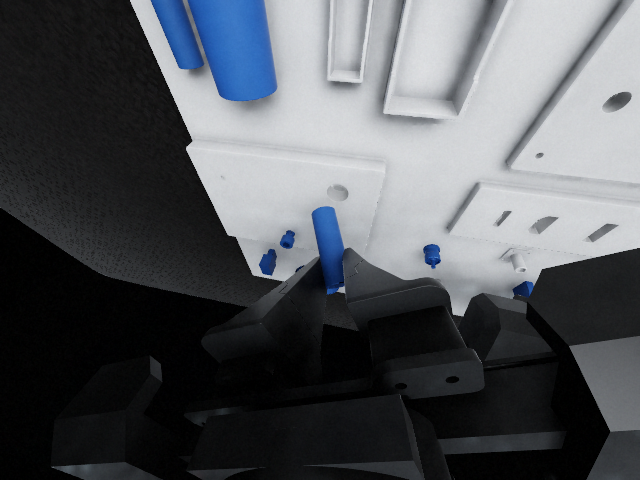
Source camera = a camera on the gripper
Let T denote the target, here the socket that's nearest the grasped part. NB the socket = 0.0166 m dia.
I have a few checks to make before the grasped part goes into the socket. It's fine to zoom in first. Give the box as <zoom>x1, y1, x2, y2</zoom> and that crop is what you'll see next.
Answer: <zoom>240, 130, 410, 300</zoom>
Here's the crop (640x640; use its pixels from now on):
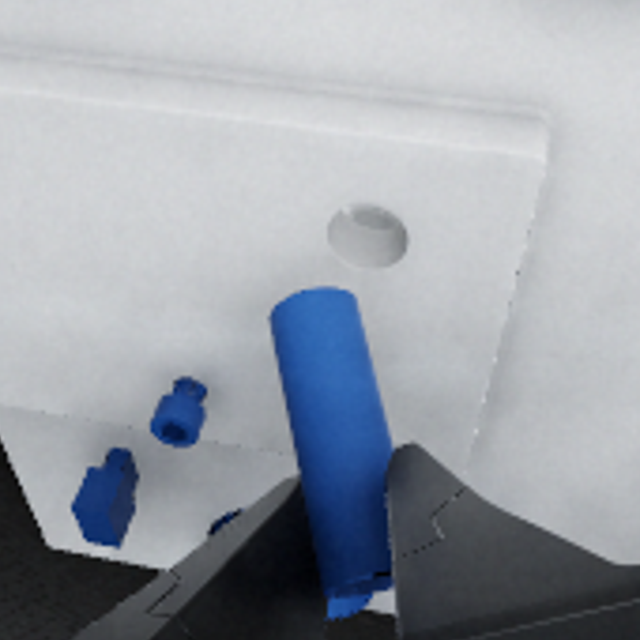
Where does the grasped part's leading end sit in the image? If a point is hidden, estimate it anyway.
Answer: (312, 309)
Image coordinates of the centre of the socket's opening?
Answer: (366, 238)
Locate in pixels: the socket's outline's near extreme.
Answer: (376, 206)
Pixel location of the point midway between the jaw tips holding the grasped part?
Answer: (364, 474)
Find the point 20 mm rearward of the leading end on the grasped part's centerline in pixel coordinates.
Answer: (336, 413)
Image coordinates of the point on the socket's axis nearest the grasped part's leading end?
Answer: (339, 348)
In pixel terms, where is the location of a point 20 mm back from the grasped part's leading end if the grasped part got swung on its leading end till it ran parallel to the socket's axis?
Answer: (287, 394)
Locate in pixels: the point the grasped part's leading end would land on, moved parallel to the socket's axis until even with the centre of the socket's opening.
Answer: (344, 199)
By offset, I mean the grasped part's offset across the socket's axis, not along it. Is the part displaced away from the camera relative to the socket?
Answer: No
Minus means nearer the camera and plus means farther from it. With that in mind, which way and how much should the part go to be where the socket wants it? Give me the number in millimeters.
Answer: +8 mm
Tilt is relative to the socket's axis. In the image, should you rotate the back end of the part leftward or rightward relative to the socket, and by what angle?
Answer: Leftward, 25°
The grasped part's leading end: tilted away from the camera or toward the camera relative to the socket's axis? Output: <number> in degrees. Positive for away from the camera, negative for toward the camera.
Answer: -14
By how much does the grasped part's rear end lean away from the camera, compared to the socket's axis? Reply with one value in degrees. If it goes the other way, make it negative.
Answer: 14
